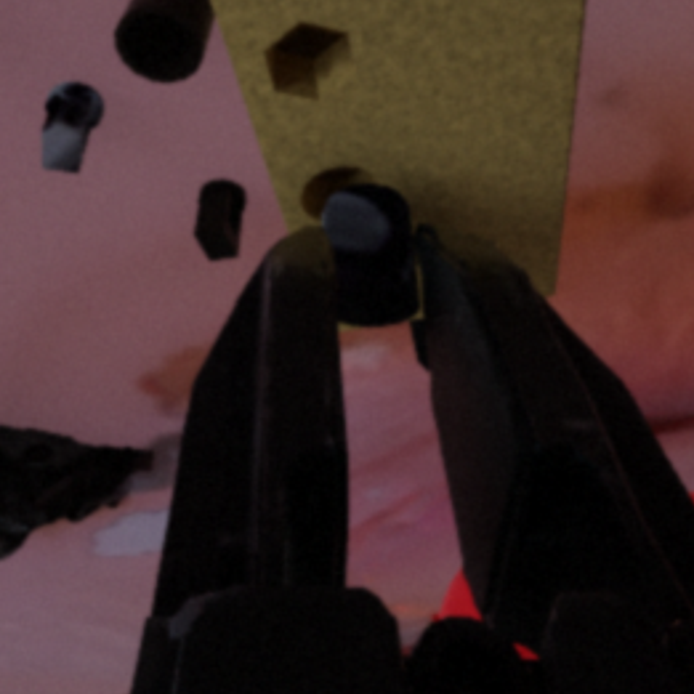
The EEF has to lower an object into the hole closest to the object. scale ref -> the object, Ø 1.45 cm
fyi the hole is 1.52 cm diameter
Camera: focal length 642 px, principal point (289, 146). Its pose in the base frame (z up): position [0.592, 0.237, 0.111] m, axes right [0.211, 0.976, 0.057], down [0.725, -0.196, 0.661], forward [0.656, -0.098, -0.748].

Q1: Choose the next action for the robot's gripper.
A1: Swing the object's back end 6° right and 8° closer to the camera, pivoting on its leading end. Move the object 4 mm left and 5 mm farther from the camera. Then push it straight in.

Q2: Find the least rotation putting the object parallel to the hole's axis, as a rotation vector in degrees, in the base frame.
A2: [-7, -8, 0]

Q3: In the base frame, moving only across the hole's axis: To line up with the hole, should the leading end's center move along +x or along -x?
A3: +x

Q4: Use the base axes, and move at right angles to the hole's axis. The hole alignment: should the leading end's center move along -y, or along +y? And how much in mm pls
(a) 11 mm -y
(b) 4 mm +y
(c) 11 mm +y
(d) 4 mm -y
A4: d
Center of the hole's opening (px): (341, 196)
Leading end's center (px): (365, 198)
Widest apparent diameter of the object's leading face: 78 px
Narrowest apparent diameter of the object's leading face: 44 px
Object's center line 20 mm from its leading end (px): (371, 307)
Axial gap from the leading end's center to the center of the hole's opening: 6 mm
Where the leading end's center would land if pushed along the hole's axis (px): (360, 173)
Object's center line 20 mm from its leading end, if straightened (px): (385, 296)
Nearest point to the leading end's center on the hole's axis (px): (346, 222)
